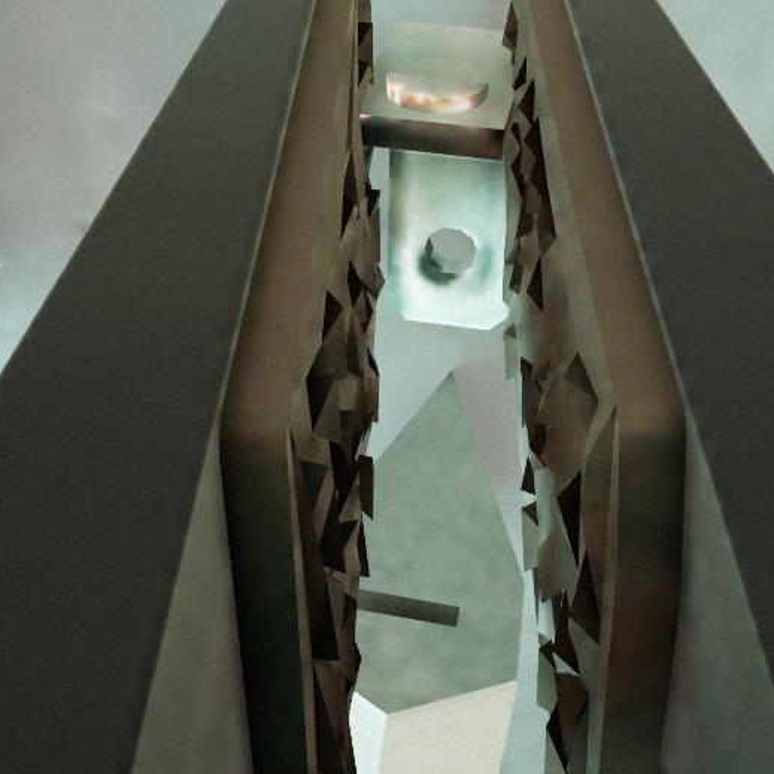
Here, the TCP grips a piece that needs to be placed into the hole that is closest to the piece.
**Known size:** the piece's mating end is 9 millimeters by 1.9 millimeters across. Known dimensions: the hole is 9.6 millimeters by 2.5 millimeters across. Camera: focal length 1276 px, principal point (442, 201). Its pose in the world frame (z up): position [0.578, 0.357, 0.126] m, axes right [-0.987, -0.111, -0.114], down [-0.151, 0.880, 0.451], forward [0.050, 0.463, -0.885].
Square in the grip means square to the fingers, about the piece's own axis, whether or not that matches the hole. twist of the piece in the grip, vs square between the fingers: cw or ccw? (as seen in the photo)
cw
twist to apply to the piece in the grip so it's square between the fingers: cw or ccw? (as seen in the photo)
ccw
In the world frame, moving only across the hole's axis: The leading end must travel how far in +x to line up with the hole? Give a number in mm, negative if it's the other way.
0.1
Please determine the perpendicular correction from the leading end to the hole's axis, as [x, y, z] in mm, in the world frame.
[0.1, 0.0, -8.4]
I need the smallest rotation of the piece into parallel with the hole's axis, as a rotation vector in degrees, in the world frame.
[2, 0, -5]
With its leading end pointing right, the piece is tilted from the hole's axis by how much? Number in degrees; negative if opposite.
5
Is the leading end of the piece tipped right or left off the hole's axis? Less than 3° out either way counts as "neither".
Right
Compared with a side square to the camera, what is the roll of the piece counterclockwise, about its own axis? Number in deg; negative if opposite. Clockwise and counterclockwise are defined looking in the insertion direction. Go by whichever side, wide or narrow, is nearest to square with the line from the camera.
-8
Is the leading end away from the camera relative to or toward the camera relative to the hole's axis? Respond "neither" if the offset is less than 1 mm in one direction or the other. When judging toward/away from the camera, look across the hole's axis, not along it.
Toward
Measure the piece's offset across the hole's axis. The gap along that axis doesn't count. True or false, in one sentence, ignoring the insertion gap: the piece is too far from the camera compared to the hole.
False, it is not too far from the camera.
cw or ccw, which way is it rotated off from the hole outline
cw
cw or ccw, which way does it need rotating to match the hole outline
ccw
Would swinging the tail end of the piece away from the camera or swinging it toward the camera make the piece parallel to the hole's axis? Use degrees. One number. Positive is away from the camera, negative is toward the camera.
1
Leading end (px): (449, 317)
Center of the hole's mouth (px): (406, 607)
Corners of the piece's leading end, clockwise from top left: (391, 302), (512, 318), (509, 332), (386, 316)
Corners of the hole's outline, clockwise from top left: (357, 588), (459, 606), (457, 627), (353, 608)
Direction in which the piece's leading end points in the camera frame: [-0.04, 0.88, 0.48]
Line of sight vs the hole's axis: 45°
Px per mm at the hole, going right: 10.9
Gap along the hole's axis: 37.4 mm
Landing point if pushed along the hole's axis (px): (394, 679)
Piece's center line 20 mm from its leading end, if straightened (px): (488, 62)
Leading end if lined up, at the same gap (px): (459, 260)
